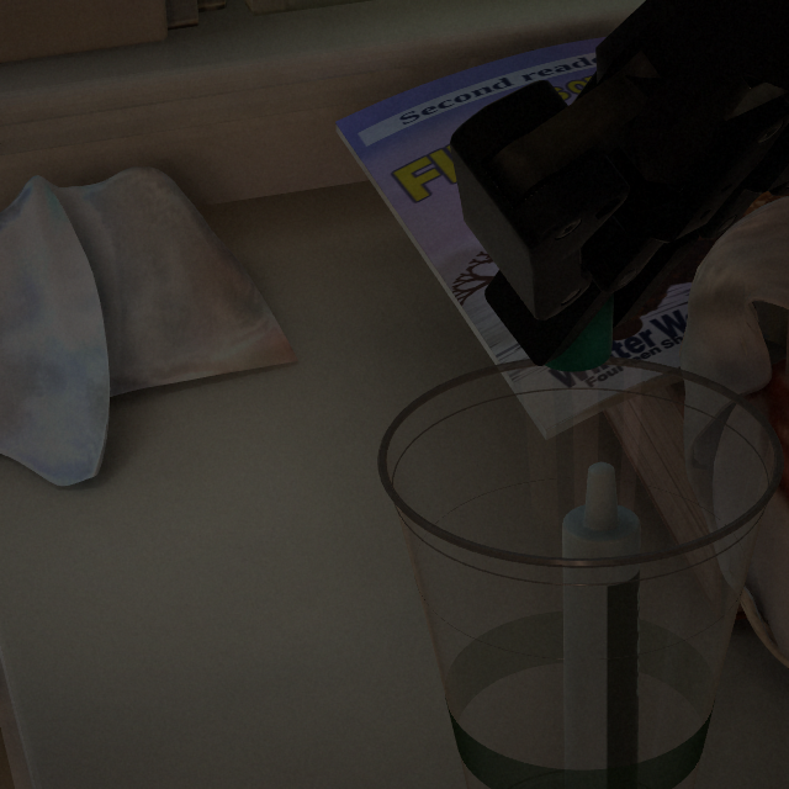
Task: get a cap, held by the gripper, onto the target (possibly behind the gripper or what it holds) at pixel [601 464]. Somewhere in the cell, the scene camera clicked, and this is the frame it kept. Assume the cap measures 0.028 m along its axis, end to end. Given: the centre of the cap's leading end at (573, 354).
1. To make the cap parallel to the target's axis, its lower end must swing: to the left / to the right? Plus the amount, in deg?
1 degree left
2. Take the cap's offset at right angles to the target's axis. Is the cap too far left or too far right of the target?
left
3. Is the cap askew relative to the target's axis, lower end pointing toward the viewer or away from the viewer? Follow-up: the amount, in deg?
1 degree toward
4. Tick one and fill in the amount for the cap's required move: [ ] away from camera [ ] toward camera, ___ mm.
Toward camera, 5.1 mm
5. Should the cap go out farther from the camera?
No
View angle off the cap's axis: 63 degrees
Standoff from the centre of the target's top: 25.6 mm
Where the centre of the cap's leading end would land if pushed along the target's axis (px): (574, 452)
